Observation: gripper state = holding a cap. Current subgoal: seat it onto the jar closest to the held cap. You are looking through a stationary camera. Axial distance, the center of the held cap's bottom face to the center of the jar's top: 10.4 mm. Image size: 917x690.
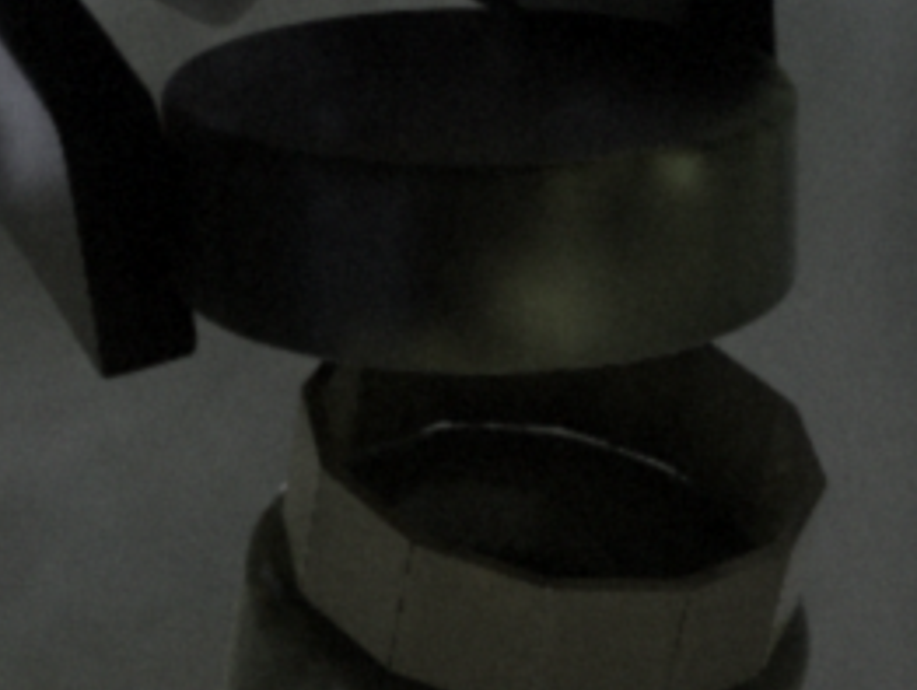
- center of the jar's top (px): [568, 434]
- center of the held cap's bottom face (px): [489, 274]
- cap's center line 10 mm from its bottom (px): [485, 140]
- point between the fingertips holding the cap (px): [460, 168]
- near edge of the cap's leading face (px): [448, 380]
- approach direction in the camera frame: [-0.24, 0.80, 0.54]
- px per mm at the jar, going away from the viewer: 7.5
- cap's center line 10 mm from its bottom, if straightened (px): [511, 154]
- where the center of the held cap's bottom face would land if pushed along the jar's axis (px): [466, 393]
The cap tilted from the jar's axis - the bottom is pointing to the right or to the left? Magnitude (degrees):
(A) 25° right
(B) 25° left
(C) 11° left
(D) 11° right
D
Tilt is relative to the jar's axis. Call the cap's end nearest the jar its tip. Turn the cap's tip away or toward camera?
away
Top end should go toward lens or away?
toward
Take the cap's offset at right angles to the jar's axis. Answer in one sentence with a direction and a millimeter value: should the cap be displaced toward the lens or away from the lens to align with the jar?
It should be displaced 2.8 mm toward the lens.
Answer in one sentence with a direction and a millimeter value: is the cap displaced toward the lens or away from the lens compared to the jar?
It is displaced 2.8 mm away from the lens.
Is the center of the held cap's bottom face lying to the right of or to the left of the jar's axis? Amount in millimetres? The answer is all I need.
7.8 mm left
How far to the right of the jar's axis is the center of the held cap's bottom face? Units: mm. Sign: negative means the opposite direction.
-7.8
